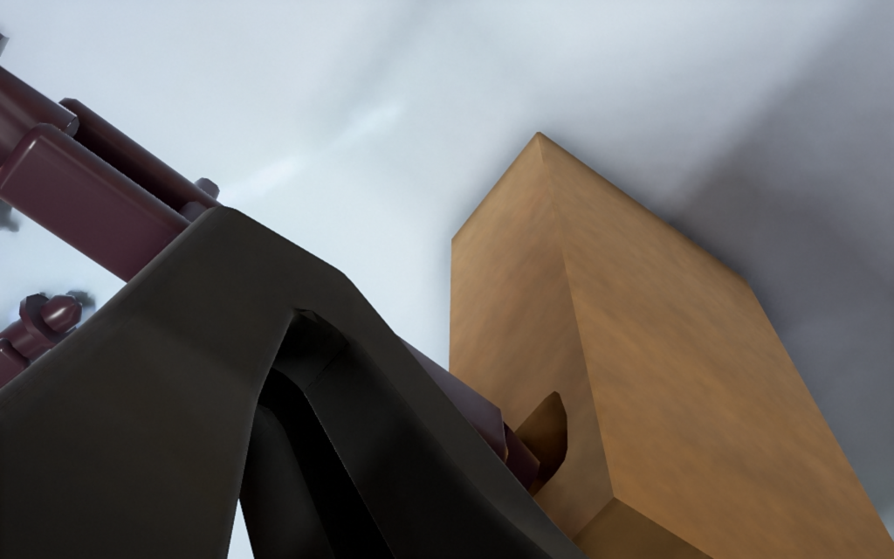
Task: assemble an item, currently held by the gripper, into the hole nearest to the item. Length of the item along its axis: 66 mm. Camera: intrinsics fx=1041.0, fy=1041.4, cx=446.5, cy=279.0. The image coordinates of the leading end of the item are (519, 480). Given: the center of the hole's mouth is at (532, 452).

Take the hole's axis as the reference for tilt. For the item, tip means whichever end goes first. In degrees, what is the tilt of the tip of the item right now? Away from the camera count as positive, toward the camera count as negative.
+5°
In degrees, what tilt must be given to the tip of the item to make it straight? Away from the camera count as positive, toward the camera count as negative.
-5°
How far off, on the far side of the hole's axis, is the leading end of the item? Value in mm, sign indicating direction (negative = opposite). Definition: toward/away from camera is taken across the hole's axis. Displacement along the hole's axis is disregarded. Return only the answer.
-1.6
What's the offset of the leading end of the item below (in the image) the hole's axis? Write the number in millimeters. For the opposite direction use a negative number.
+3.0
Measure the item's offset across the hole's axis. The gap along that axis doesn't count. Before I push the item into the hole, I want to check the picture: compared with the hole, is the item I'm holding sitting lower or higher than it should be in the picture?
lower
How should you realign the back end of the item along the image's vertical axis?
Tilt it down
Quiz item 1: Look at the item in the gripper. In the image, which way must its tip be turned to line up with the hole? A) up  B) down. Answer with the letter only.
A
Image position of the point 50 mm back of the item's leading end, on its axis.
(59, 161)
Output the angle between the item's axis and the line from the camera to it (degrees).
62°
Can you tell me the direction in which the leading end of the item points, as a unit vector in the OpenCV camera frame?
[0.76, 0.57, 0.32]
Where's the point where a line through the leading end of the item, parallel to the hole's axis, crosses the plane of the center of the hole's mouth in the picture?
(522, 482)
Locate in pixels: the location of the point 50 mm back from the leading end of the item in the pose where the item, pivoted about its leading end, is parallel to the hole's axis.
(42, 190)
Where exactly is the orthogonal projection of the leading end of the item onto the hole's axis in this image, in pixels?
(529, 450)
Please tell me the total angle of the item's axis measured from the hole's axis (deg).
6°
